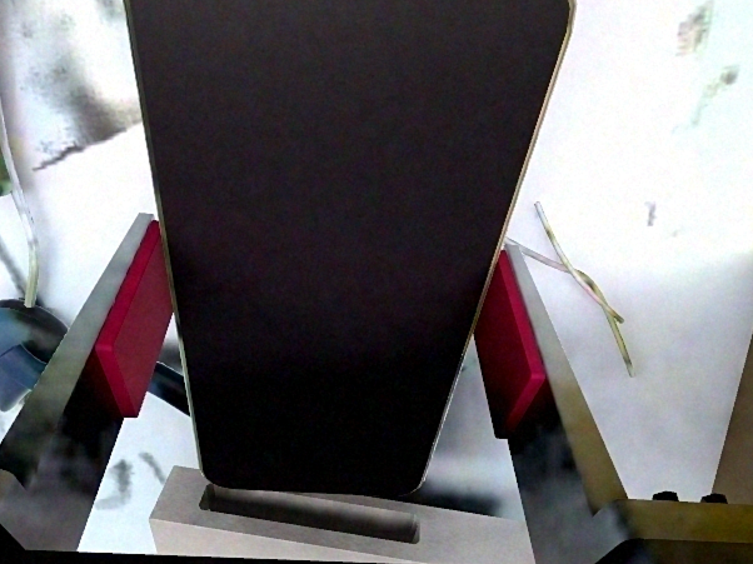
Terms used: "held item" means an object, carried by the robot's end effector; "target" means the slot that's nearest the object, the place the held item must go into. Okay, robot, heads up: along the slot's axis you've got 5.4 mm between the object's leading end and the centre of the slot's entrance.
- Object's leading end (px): (312, 482)
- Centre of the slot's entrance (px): (311, 512)
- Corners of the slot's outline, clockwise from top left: (208, 480), (420, 514), (419, 545), (197, 509)
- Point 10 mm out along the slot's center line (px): (312, 496)
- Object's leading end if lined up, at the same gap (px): (311, 503)
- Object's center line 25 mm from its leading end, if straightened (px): (317, 439)
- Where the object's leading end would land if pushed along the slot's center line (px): (311, 491)
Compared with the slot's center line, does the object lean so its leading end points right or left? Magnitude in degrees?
1 deg right
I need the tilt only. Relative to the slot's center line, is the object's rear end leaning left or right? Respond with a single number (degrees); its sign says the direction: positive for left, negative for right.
1
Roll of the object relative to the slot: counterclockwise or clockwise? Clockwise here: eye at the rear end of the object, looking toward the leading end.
Counterclockwise
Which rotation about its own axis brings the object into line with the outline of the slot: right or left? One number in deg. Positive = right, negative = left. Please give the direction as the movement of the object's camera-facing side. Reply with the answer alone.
-7
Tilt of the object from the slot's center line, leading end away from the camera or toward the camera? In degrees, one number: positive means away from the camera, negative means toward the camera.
1
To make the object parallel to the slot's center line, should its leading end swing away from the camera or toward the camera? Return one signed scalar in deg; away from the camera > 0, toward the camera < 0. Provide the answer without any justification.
-1
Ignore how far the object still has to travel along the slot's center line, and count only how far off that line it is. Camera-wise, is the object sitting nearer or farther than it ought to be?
farther
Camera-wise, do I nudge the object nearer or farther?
nearer
